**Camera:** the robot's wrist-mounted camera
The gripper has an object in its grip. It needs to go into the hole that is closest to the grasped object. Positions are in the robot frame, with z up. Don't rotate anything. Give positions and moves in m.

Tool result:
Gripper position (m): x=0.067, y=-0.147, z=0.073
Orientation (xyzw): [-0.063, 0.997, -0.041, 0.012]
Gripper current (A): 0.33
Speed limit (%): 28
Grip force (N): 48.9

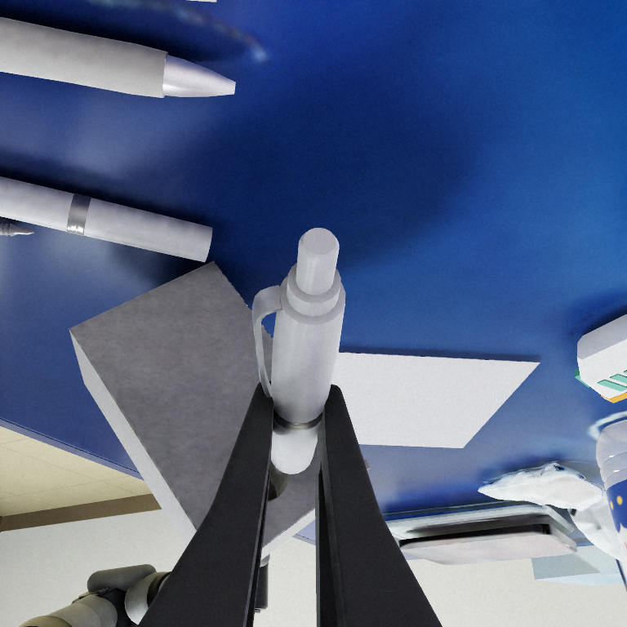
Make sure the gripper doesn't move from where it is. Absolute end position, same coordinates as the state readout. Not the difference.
x=0.067, y=-0.147, z=0.073
